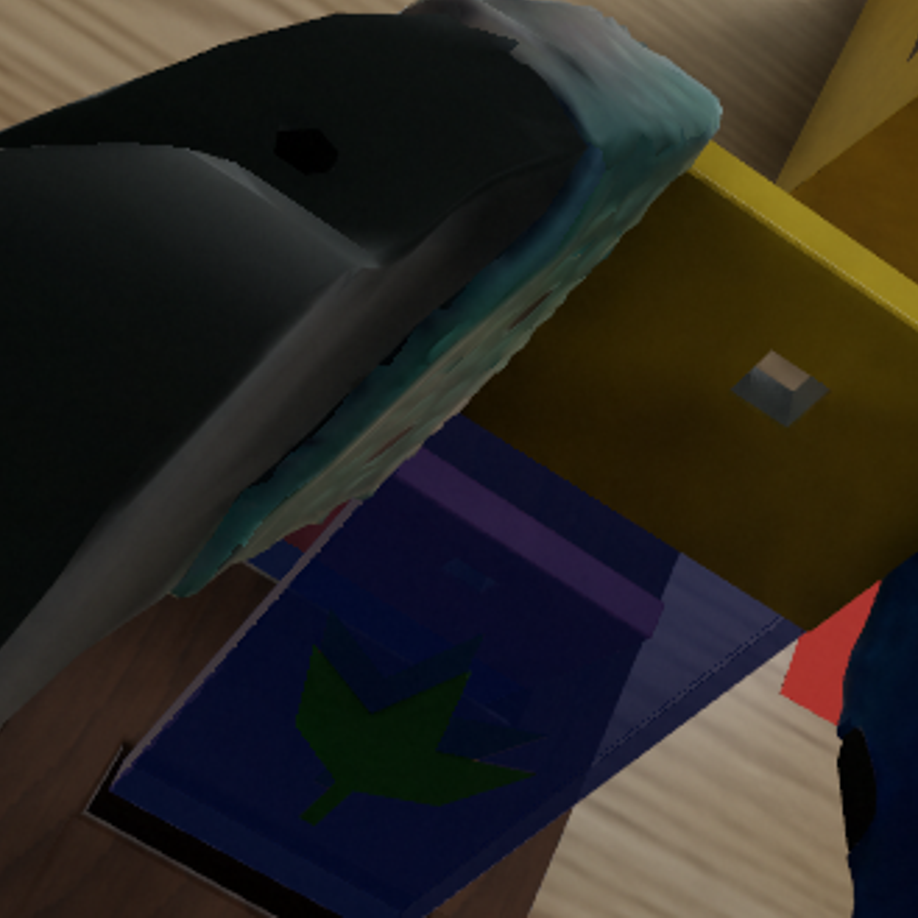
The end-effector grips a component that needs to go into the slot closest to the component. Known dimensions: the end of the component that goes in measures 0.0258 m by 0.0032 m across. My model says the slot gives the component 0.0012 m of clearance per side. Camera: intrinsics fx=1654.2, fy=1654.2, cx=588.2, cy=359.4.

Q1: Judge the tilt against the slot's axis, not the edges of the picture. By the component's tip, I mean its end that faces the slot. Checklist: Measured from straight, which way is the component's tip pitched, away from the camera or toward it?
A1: The tip is pitched 12° toward the camera.
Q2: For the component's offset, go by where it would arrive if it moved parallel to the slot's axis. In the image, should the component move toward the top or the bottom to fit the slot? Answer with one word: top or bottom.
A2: bottom
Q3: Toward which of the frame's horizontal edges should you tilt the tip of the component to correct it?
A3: Toward the top edge
